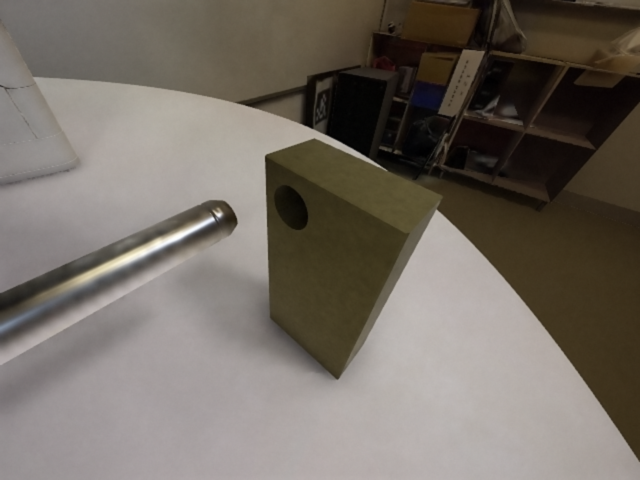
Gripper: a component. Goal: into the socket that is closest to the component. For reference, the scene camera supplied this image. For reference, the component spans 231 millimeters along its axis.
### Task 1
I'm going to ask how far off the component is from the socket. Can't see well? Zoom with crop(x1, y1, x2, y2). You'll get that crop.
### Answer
crop(80, 110, 360, 390)
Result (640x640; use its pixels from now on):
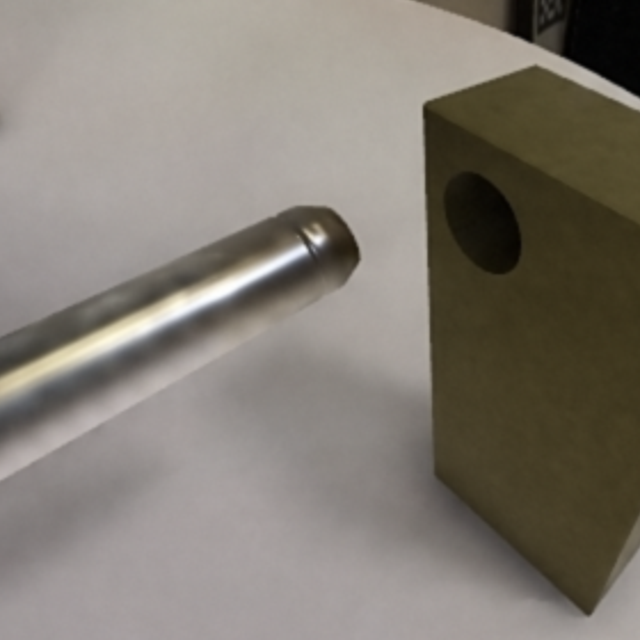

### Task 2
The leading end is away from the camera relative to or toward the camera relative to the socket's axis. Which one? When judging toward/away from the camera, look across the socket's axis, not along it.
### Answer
away

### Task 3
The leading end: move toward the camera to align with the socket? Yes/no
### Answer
yes

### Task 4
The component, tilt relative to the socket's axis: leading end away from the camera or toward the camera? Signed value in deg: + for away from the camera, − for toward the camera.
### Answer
-1

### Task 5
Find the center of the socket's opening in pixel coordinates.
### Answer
(481, 225)

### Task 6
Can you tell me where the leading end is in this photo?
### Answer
(346, 234)

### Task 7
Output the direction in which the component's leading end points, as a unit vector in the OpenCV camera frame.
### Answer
[0.65, -0.45, 0.61]

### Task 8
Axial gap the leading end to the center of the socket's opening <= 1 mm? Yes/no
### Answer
no

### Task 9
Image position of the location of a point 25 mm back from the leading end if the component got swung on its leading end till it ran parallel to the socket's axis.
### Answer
(125, 338)

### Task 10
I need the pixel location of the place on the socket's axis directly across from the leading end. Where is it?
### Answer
(379, 281)

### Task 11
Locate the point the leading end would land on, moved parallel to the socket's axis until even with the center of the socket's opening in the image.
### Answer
(453, 184)

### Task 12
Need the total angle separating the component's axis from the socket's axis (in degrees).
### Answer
1°
